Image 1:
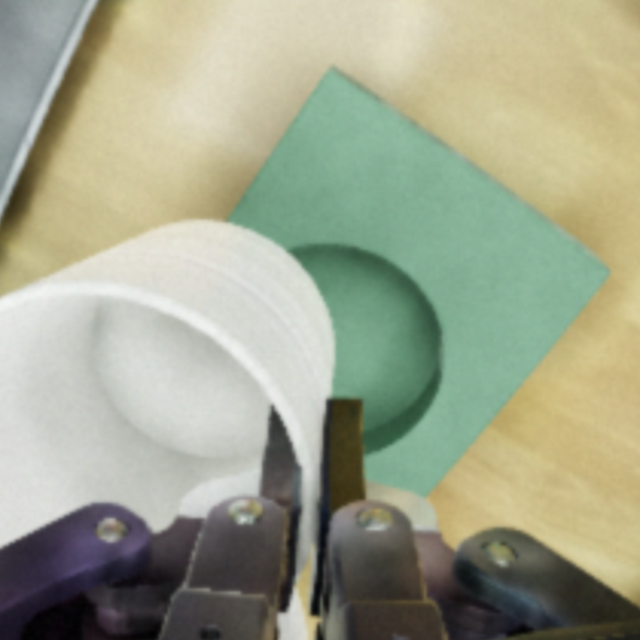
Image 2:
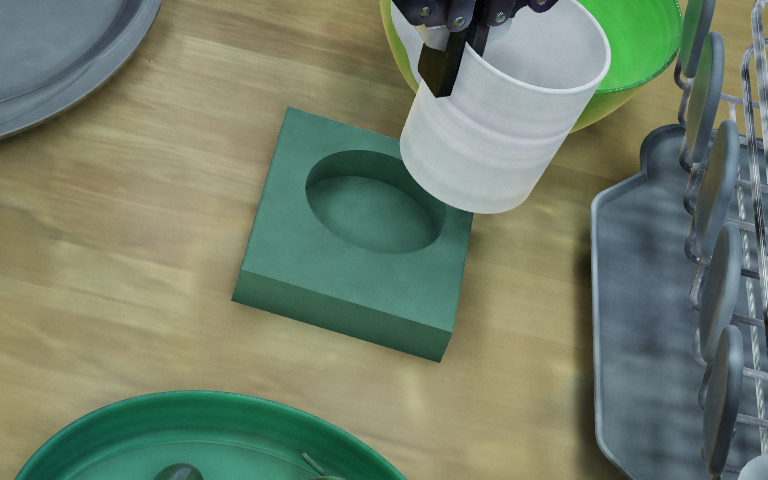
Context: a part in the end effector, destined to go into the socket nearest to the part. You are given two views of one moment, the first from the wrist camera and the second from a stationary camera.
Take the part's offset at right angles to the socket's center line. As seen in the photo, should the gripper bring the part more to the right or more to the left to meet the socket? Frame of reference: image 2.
It should bring it more to the left.

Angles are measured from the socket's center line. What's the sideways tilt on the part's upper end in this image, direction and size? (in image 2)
Right, 3°
